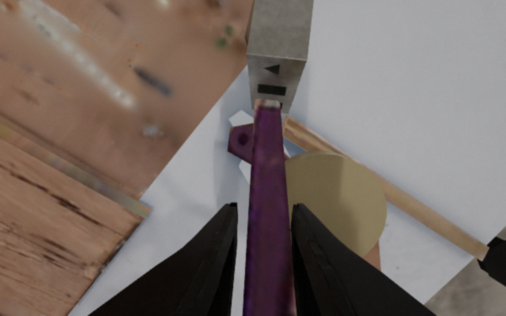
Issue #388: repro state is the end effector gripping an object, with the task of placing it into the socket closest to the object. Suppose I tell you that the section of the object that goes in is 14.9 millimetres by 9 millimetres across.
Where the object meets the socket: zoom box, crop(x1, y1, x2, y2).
crop(180, 50, 320, 190)
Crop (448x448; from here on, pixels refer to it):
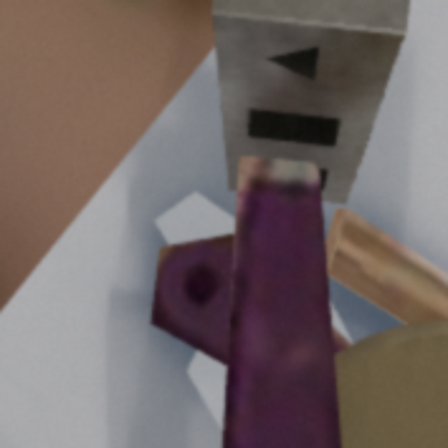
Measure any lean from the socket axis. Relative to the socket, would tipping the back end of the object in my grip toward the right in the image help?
No
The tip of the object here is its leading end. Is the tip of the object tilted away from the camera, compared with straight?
Yes
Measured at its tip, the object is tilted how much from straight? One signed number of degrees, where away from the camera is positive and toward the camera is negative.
+13°
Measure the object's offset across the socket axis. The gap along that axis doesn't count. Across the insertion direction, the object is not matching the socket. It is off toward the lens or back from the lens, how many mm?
Back from the lens, 5.3 mm.
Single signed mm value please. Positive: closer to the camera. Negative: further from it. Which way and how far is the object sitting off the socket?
-5.3
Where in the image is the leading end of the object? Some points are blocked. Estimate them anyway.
[276, 173]
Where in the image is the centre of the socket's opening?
[292, 128]
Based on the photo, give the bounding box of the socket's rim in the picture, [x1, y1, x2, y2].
[246, 108, 341, 146]
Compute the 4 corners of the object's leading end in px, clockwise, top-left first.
[239, 155], [319, 159], [311, 190], [236, 187]
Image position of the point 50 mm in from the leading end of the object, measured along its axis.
[278, 445]
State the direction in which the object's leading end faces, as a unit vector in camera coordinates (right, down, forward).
[0.02, -0.92, 0.39]
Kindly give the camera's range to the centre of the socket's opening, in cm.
12.5 cm
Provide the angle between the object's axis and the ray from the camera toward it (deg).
53°
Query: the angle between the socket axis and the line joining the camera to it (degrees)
62°
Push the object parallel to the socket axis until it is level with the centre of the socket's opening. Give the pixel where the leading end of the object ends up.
[281, 141]
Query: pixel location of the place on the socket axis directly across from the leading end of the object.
[287, 161]
